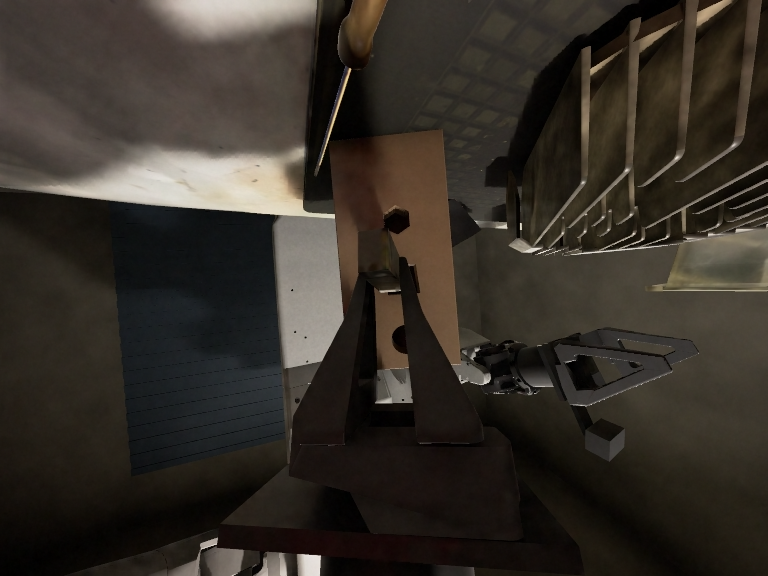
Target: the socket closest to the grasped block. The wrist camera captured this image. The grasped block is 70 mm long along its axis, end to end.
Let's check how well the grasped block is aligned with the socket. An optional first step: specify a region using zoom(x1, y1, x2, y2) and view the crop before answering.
zoom(340, 220, 440, 320)
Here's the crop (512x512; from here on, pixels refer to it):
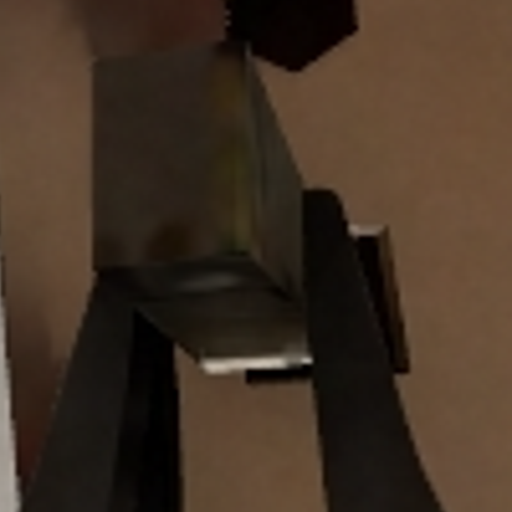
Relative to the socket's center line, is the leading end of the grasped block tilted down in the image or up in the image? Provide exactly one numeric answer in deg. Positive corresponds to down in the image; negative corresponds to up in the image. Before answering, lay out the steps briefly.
Leading end at (265, 307)
50 mm back along its center line: (201, 216)
If it were straight, that would be at (265, 296)
The difference has a component of 81.4 px up in the image
At about 10.87 px/mm, that's 81.4 / 10.87 = 7.5 mm
Its rear end leans asin(7.5 / 50) = 9° that way, so its leading end points down in the image
=> 9
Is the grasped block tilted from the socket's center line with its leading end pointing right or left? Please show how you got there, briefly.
Leading end at (265, 307)
50 mm back along its center line: (201, 216)
If it were straight, that would be at (265, 296)
The difference has a component of 64.5 px left
At about 10.86 px/mm, that's 64.5 / 10.86 = 5.9 mm
Its rear end leans asin(5.9 / 50) = 7° that way, so its leading end points right
=> Right
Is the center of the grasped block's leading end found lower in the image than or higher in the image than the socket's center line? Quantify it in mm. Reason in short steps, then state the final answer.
Leading end at (265, 307), socket at (314, 305)
Gap along the axis ≈ 4.0 mm
Pushed straight in, it lands at (266, 308)
Its miss has a component of 2.6 px down in the image
Scale that way ≈ 7.25 px/mm
Offset = 2.6 / 7.25 = 0.4 mm
=> 0.4 mm lower
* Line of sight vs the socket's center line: 3°
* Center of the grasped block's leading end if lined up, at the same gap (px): (315, 305)
